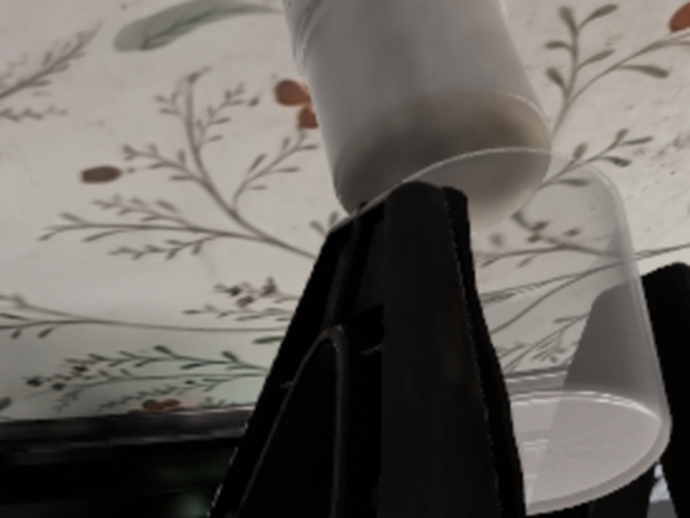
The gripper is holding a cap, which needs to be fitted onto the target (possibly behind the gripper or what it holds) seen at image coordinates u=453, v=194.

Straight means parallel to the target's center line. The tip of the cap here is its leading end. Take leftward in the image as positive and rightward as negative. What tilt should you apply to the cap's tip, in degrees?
8.3°

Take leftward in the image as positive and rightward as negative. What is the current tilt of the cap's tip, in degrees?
-8.3°

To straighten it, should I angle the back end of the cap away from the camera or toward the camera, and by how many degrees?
Away from the camera, 3.2 degrees

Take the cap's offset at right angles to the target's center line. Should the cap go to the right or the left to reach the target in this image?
The left
